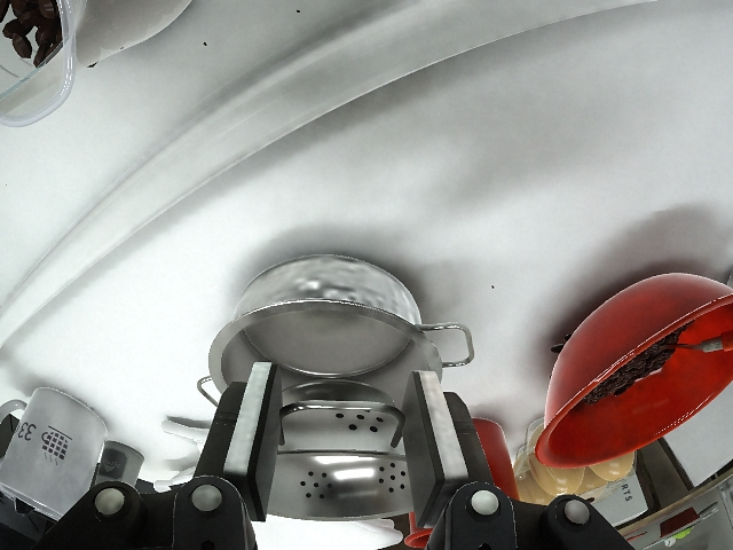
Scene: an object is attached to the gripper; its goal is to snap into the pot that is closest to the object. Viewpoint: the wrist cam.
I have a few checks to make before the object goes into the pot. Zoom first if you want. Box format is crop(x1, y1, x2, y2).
crop(100, 110, 540, 550)
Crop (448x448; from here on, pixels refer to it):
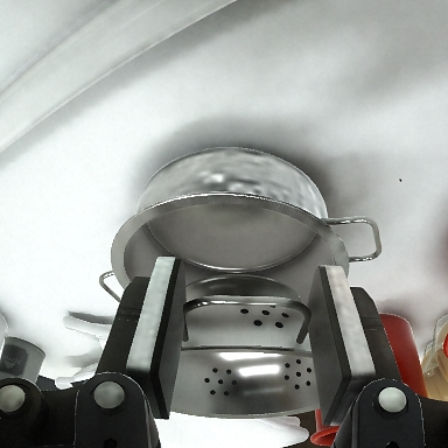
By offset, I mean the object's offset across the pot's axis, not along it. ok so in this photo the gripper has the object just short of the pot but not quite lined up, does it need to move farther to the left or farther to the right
farther to the left
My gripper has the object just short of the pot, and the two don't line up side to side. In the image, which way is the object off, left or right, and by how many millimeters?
Right, 4 mm
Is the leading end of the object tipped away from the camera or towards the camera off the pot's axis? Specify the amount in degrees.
2° towards
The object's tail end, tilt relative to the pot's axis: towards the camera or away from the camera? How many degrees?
2° away
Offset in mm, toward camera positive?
-16 mm
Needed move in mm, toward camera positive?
16 mm
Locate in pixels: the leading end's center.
(238, 308)
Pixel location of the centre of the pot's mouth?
(228, 281)
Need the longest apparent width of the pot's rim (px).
216
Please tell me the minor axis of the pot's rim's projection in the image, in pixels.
124
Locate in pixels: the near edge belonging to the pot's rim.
(230, 204)
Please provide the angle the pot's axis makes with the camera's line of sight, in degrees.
56
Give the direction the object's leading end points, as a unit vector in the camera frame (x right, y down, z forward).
[-0.05, -0.65, 0.76]
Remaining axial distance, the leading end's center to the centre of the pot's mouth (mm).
4 mm
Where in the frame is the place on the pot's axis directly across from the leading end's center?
(228, 288)
